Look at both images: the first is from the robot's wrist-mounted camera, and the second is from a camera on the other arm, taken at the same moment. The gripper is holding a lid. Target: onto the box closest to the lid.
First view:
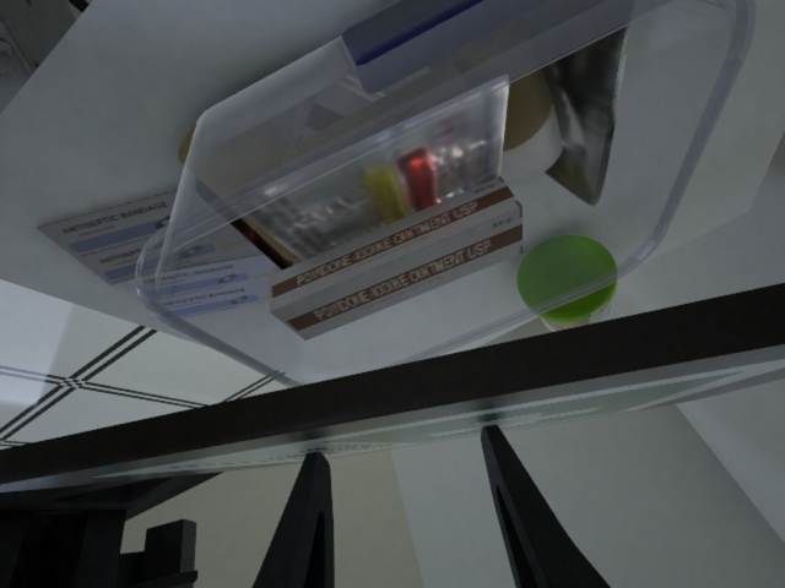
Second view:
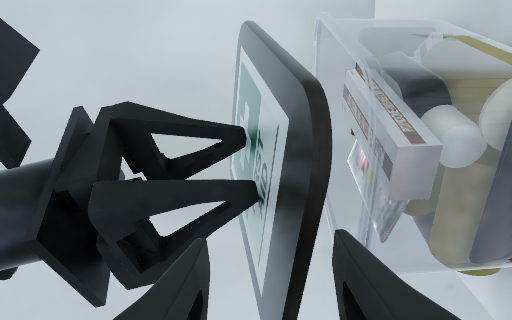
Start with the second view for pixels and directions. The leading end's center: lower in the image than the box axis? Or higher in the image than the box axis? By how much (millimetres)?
Lower, 14 mm

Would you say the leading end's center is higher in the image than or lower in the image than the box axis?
Lower

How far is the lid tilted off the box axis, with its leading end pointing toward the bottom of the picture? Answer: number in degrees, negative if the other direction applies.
3

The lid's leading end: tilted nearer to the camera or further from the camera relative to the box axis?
Further

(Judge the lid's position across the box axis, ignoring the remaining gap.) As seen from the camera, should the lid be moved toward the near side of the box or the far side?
far

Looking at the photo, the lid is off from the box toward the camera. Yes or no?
Yes

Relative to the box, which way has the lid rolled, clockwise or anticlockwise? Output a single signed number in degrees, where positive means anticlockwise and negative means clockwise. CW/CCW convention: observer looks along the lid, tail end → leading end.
1

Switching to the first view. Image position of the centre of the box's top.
(451, 274)

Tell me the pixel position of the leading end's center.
(413, 416)

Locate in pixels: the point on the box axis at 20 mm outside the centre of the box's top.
(472, 317)

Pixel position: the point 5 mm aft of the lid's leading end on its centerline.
(416, 433)

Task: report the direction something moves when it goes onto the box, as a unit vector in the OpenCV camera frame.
[-0.26, -0.77, 0.58]

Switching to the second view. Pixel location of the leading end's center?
(261, 154)

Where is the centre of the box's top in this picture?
(328, 129)

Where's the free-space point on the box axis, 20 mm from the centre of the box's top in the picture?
(298, 130)

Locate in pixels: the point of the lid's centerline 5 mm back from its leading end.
(253, 154)

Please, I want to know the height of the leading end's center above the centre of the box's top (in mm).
44 mm

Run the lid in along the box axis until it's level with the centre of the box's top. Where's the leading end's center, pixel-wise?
(335, 152)

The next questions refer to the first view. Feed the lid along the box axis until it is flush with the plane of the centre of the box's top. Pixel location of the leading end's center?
(379, 304)
